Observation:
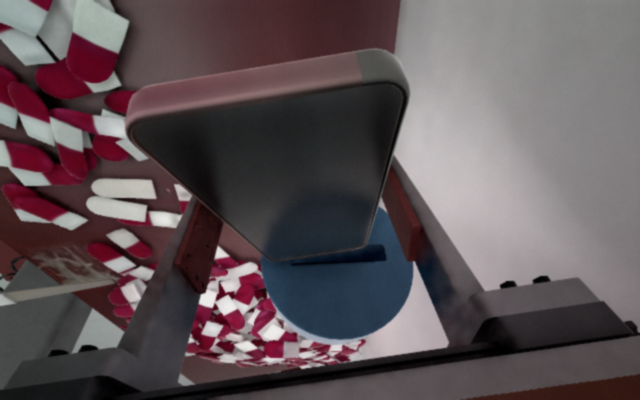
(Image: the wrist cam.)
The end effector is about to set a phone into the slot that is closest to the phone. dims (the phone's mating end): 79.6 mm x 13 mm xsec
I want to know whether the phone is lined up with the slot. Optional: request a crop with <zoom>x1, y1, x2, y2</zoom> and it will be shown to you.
<zoom>100, 0, 480, 380</zoom>
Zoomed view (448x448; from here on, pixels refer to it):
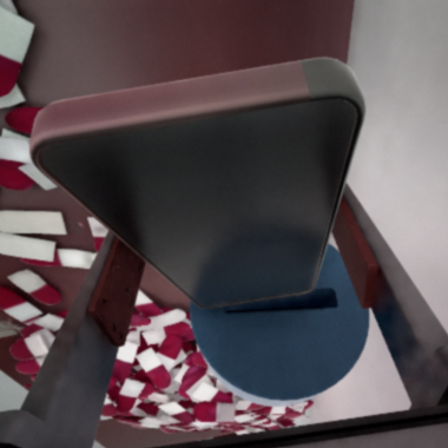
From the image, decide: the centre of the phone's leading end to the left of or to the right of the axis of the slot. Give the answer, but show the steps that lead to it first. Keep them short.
Leading end at (256, 293), slot at (280, 300)
Gap along the axis ≈ 6.5 mm
Pushed straight in, it lands at (256, 296)
Its miss has a component of 24.4 px left
Scale that way ≈ 1.41 px/mm
Offset = 24.4 / 1.41 = 17.3 mm
=> left
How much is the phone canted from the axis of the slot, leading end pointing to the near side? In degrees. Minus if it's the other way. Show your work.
Leading end at (256, 293)
50 mm back along its center line: (248, 270)
If it were straight, that would be at (259, 259)
The difference has a component of 12.2 px to the near side
At about 1.6 px/mm, that's 12.2 / 1.6 = 7.6 mm
Its rear end leans asin(7.6 / 50) = 9° that way, so its leading end points to the far side
=> -9
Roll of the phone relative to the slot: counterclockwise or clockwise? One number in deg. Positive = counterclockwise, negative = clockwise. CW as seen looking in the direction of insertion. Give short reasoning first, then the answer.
Across its leading end, its midline runs from (207, 300) to (305, 285)
Matched to the slot, that would run from (207, 297) to (306, 288)
So it's rolled about 4° counterclockwise
=> 4
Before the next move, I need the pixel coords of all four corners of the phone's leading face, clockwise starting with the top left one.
(206, 292), (304, 277), (307, 294), (207, 309)
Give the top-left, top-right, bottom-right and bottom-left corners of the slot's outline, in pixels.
(222, 292), (334, 287), (338, 307), (222, 313)
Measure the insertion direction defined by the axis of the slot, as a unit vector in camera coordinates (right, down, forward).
[-0.04, 0.54, 0.84]
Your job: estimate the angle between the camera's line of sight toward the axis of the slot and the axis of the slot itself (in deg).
22
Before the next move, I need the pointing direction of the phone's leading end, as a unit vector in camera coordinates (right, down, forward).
[0.08, 0.42, 0.90]
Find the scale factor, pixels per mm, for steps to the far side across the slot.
1.3
